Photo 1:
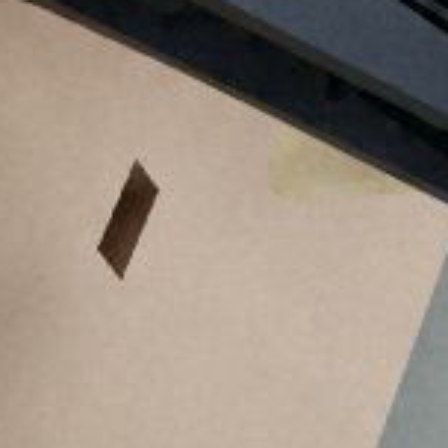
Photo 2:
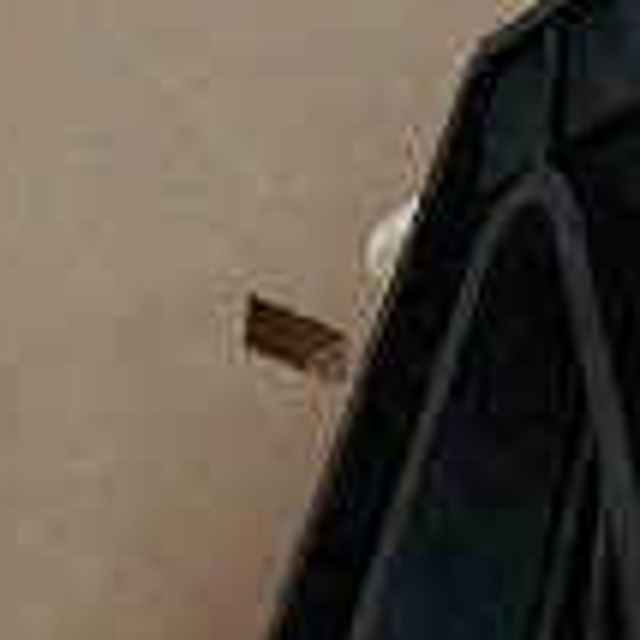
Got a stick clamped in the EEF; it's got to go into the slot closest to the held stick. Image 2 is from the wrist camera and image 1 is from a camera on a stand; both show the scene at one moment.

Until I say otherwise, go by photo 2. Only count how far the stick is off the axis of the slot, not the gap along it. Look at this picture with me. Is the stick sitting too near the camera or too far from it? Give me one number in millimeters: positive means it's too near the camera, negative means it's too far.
+3.0 mm

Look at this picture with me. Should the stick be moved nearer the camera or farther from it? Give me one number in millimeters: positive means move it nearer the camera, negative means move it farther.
-3.0 mm

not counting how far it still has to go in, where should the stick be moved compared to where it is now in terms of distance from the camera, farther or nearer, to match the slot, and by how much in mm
farther, 3.0 mm

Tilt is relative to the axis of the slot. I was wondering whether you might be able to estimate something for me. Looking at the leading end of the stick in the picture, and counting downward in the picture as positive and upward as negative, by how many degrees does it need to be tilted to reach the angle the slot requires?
-4°

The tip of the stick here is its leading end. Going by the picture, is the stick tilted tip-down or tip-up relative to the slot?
tip-down

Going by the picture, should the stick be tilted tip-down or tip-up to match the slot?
tip-up
